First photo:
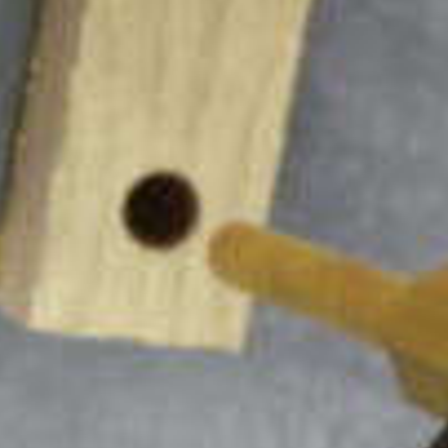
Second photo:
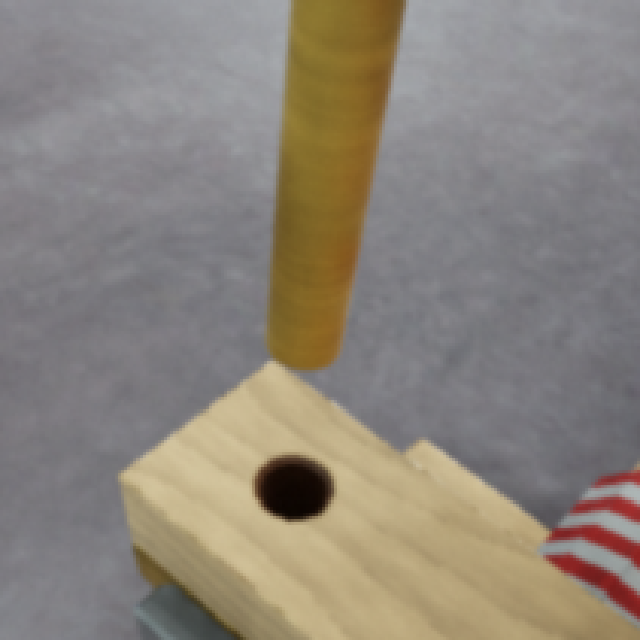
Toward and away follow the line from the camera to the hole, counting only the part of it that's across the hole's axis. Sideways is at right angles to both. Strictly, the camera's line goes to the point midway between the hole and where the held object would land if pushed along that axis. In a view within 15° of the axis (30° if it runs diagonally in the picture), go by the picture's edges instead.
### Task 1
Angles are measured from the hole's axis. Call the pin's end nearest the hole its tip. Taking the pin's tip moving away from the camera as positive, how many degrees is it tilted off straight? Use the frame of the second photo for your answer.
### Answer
2°

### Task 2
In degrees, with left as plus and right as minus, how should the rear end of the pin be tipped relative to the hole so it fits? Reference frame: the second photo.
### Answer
+2°

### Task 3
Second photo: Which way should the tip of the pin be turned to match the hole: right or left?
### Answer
Right

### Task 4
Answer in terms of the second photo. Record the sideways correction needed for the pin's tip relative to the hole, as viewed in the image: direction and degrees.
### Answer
Right, 2°
